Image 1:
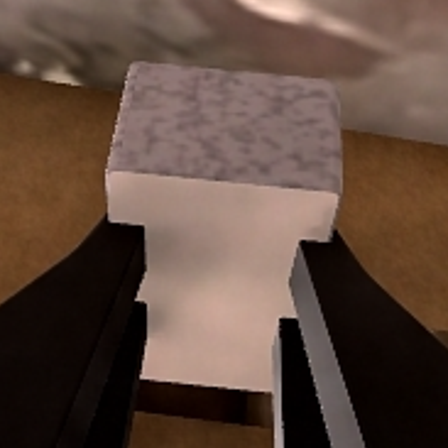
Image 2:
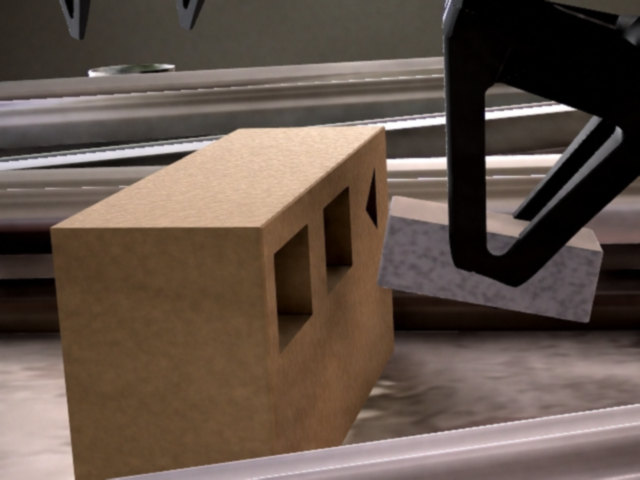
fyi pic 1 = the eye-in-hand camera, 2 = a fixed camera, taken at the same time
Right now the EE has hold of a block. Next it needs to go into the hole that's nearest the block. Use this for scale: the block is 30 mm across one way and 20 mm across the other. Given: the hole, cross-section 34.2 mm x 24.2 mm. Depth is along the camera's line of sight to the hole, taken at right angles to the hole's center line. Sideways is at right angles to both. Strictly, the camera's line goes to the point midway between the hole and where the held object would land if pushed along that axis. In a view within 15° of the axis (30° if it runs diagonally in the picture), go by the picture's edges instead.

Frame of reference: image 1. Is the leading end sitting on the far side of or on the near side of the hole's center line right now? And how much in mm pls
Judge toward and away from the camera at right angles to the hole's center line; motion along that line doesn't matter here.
0 mm
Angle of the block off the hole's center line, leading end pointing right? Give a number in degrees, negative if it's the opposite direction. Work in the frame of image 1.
11.5
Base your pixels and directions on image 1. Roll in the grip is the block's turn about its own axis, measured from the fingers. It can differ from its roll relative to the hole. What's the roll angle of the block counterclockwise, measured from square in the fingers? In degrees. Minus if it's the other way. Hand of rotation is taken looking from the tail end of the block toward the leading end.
-1.3
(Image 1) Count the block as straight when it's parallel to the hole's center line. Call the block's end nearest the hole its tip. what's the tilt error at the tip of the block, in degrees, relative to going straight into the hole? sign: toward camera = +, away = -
+7.9°
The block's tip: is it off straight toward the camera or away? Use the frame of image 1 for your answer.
Toward, by 7.9°.
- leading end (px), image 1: [208, 335]
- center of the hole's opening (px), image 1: [197, 355]
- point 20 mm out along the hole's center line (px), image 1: [213, 325]
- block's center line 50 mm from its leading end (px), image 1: [225, 160]
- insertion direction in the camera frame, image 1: [-0.16, 0.50, 0.85]
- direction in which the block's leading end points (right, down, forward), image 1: [-0.05, 0.68, 0.73]
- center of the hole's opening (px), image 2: [338, 238]
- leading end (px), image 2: [384, 239]
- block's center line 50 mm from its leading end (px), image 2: [562, 269]
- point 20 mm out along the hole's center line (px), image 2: [408, 238]
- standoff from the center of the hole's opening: 13 mm
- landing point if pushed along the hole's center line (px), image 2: [338, 239]
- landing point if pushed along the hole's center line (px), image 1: [197, 354]
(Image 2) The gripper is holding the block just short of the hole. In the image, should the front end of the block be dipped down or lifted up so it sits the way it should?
down
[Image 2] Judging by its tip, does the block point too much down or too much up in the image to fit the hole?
up
